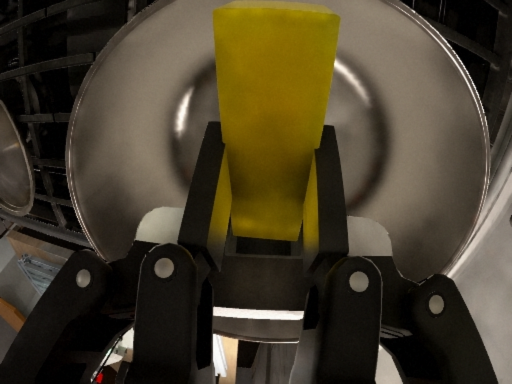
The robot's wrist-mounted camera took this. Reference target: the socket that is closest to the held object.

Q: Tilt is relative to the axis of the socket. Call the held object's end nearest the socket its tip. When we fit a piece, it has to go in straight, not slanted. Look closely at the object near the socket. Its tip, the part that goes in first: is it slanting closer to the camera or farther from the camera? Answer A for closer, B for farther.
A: A
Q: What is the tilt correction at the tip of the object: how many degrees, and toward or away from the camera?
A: 10° away from the camera
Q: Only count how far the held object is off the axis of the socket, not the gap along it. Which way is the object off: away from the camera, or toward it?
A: away
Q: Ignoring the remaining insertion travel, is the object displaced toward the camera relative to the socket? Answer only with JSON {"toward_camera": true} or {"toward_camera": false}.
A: {"toward_camera": false}
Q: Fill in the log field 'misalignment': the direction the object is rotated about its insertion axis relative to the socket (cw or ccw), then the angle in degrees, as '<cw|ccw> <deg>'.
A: cw 3
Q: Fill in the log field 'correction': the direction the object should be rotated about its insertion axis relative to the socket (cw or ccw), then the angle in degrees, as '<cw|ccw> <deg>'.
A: ccw 3
